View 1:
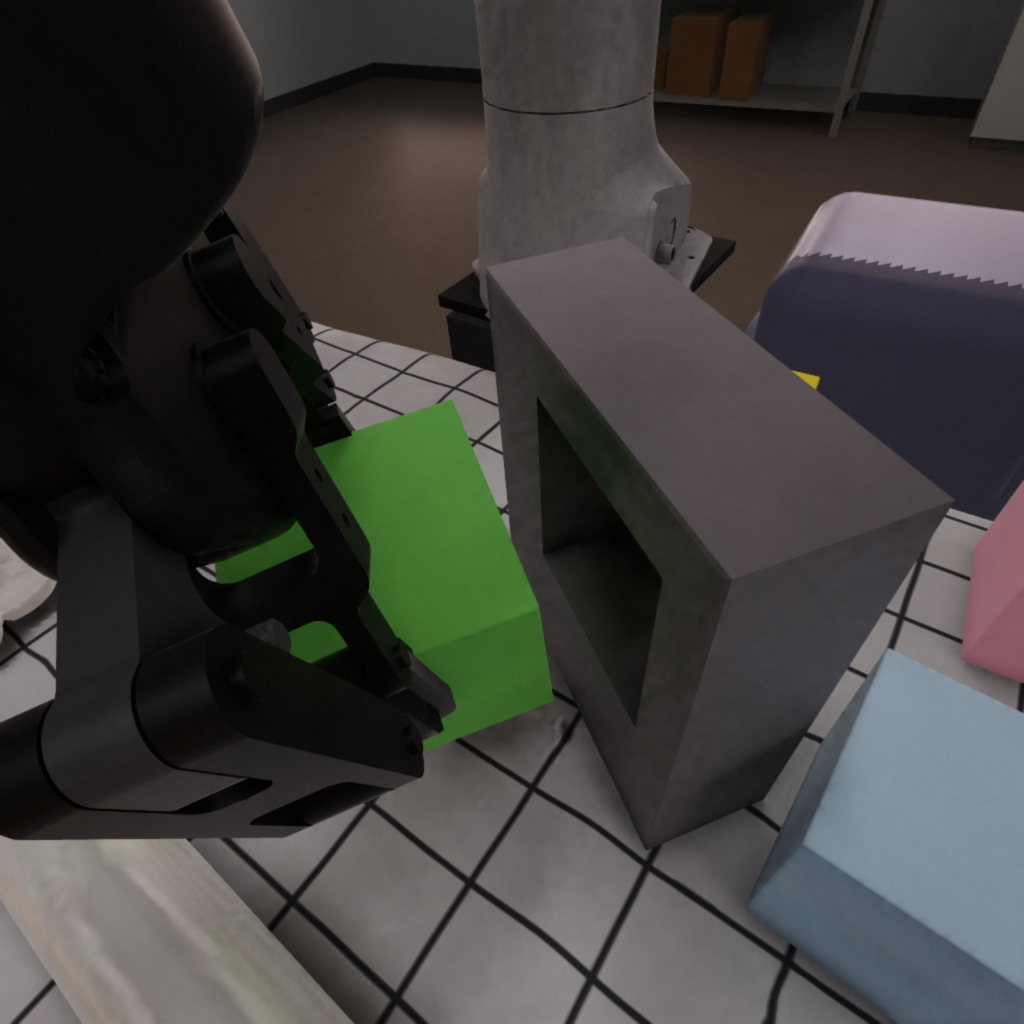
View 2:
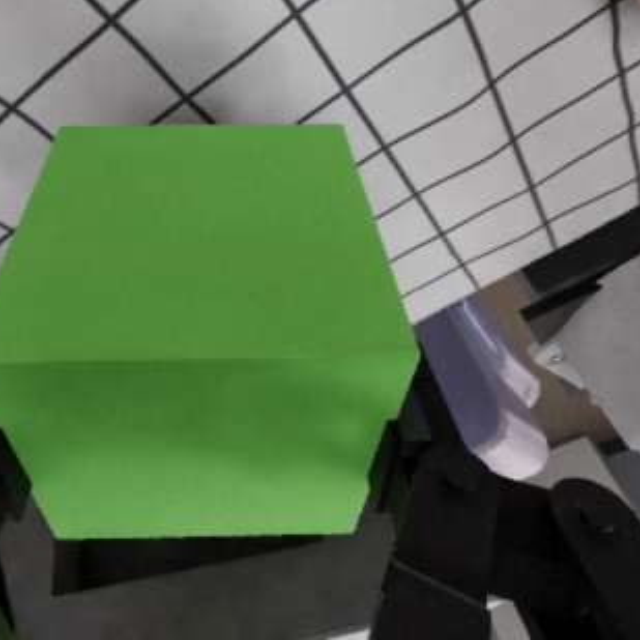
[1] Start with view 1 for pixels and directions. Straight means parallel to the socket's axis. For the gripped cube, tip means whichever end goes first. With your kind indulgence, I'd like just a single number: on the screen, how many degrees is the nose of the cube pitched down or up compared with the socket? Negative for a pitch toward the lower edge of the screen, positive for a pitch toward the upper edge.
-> +2°

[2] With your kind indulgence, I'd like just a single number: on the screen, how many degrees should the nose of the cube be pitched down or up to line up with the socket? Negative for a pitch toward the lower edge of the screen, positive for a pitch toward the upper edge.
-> -2°

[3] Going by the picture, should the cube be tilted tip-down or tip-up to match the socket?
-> tip-down

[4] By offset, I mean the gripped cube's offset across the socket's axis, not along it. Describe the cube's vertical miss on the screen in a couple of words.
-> Too far up

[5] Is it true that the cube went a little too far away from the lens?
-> Yes

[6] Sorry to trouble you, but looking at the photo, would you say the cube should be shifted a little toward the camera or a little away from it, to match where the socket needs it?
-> toward

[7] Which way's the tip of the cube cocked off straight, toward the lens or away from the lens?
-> Toward

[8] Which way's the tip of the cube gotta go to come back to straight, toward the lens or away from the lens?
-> Away
